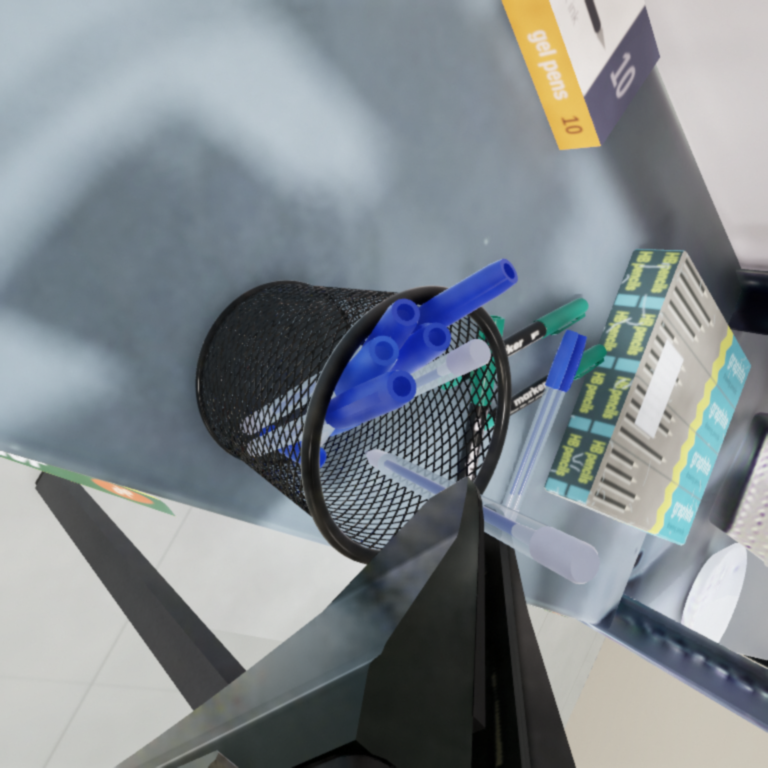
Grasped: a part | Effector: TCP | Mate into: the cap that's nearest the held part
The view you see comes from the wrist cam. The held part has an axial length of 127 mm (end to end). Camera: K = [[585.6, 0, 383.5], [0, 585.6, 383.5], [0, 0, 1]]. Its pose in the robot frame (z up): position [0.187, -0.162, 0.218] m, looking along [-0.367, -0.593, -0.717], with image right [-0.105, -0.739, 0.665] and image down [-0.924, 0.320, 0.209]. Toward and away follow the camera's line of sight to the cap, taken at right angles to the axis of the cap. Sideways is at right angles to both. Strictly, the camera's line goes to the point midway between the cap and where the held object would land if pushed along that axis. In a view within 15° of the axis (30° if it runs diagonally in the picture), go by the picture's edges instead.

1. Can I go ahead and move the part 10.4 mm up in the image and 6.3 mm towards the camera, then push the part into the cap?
Not yet. That move goes the wrong way. Swing the part's tail end 24 deg away from the camera, pivoting on its leading end. Shift the part 10.4 mm down in the image and 6.3 mm towards the camera. Then guide it straight in.

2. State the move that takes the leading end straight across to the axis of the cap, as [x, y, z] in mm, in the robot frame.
[-3.2, 11.7, 0.0]

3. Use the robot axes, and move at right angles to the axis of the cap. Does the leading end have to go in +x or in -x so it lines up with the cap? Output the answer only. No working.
-x

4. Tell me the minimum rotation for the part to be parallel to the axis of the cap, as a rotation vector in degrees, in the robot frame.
[19, -15, 0]

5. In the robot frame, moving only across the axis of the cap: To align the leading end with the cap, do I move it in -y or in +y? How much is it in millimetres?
+y, 11.7 mm
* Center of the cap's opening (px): x=317, y=459
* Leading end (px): x=365, y=452
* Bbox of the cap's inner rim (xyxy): [309, 449, 324, 468]
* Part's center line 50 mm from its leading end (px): x=416, y=478
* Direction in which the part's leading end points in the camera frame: [-0.34, -0.05, 0.94]
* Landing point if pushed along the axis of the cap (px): x=339, y=440
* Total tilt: 24 deg
